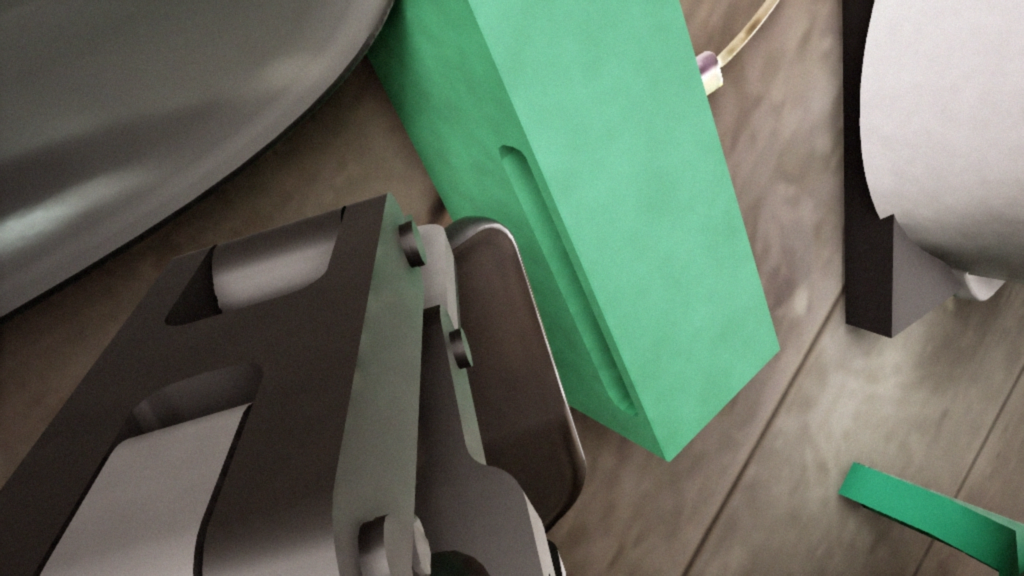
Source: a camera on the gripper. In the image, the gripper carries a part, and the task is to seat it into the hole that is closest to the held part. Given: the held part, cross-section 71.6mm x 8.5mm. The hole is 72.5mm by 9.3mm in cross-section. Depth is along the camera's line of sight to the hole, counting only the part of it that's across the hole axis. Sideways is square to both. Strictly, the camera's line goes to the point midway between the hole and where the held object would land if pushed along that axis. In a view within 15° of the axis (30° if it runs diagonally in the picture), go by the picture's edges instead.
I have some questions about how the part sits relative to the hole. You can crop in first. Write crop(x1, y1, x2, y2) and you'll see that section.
crop(380, 0, 900, 520)
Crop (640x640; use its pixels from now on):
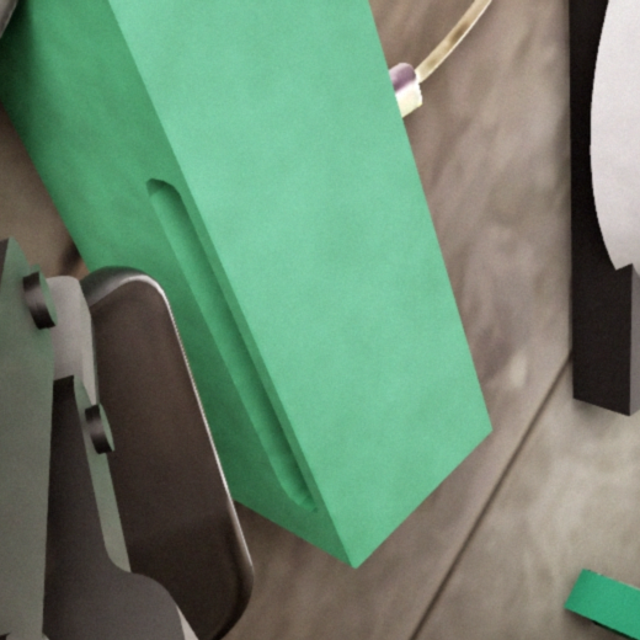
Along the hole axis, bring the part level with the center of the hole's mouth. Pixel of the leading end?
[251, 390]
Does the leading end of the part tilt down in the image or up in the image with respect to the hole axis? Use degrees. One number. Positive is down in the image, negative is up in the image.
0.5
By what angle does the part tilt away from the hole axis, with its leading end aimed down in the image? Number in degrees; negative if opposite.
0.5
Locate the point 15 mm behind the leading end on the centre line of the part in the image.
[141, 486]
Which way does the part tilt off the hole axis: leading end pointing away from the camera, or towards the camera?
away
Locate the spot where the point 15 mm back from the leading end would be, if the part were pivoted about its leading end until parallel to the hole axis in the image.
[136, 491]
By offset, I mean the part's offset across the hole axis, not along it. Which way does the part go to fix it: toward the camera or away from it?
Toward the camera, 4.0 mm.
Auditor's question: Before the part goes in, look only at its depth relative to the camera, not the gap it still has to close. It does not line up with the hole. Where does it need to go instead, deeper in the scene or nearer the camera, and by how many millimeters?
Nearer the camera, 4.0 mm
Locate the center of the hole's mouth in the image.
[238, 361]
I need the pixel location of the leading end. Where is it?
[201, 434]
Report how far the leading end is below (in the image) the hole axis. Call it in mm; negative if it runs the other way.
5.1
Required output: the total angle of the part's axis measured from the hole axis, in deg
12.6°
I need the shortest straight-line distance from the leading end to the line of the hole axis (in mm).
6.5 mm
